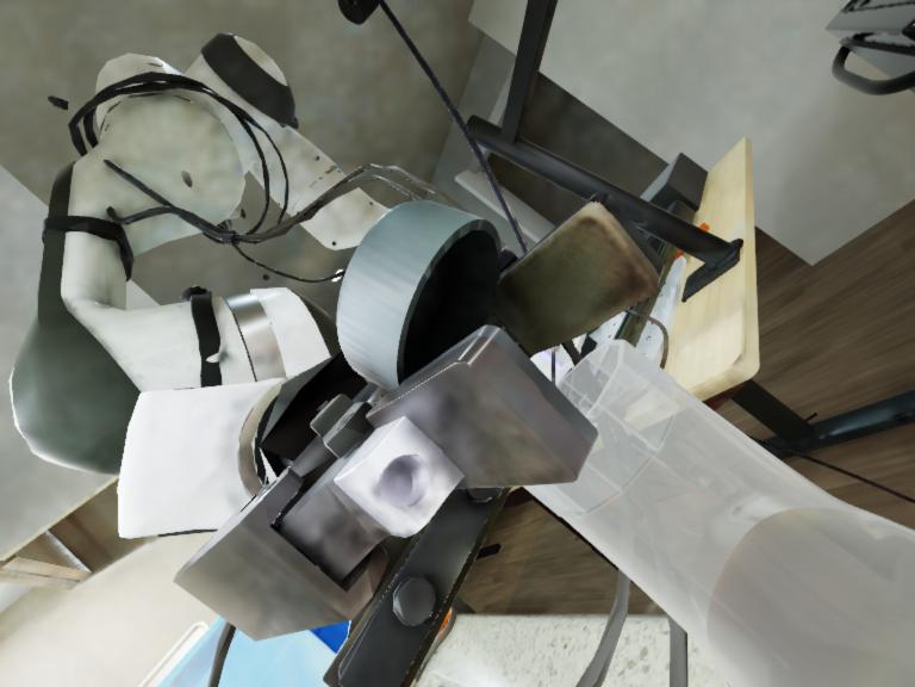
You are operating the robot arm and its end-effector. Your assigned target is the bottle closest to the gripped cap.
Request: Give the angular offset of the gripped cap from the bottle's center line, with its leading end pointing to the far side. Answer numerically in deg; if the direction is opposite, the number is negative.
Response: -17

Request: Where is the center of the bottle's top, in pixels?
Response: (562, 405)

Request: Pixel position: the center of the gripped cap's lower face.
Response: (457, 317)

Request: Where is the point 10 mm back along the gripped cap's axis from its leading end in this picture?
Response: (419, 301)

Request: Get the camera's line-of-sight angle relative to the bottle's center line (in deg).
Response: 76

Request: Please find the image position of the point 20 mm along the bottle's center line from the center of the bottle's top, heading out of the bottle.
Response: (486, 344)

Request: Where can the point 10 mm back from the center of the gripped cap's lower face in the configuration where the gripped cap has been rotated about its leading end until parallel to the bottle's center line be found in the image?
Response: (421, 288)

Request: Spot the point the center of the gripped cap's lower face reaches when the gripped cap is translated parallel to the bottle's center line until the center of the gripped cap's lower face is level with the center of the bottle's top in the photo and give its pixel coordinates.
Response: (564, 402)

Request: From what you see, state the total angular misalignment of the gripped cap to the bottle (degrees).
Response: 22
